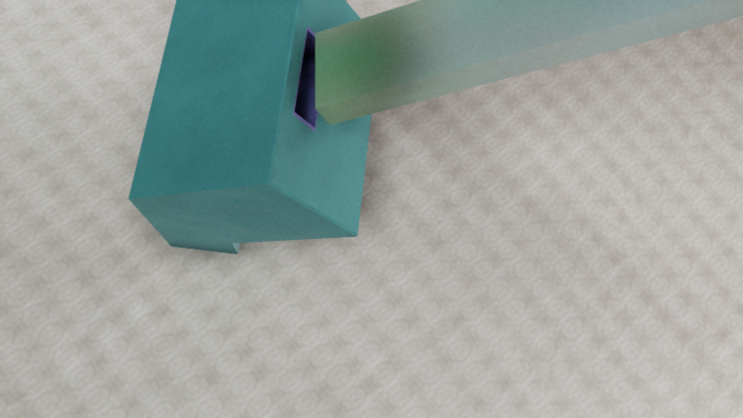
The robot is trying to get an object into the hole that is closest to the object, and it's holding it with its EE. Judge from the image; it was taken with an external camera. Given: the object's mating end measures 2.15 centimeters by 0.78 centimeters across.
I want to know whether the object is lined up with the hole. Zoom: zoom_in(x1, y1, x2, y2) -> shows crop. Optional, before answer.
zoom_in(230, 0, 600, 370)
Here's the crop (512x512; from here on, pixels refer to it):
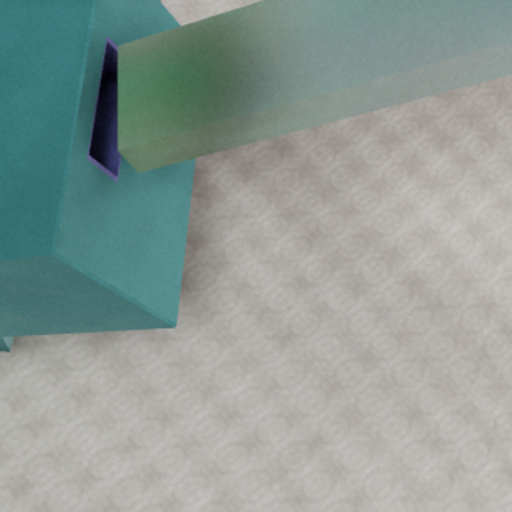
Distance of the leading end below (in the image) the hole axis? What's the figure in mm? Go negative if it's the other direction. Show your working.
Leading end at [127, 109], hole at [112, 109]
Gap along the axis ≈ 2.5 mm
Pushed straight in, it lands at [114, 111]
Its miss has a component of 3.2 px toward the bottom of the picture
Scale that way ≈ 5.9 px/mm
Offset = 3.2 / 5.9 = 0.5 mm
Answer: 0.5
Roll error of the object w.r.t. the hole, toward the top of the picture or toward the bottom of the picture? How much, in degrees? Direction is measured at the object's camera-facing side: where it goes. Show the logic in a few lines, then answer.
Across its leading end, its midline runs from [126, 59] to [128, 162]
Matched to the hole, that would run from [125, 58] to [128, 162]
So it's rolled about 1° toward the top of the picture
Answer: up, 1°
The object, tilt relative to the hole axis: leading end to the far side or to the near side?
near side
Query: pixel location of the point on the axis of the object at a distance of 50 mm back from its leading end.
[419, 24]
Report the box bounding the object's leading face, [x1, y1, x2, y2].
[116, 46, 138, 173]
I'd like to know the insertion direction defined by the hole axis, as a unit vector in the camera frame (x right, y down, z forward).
[-0.88, 0.07, 0.48]
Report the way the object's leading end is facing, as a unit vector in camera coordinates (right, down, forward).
[-0.93, 0.19, 0.32]
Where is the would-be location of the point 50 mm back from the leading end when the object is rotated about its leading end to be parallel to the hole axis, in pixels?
[415, 51]
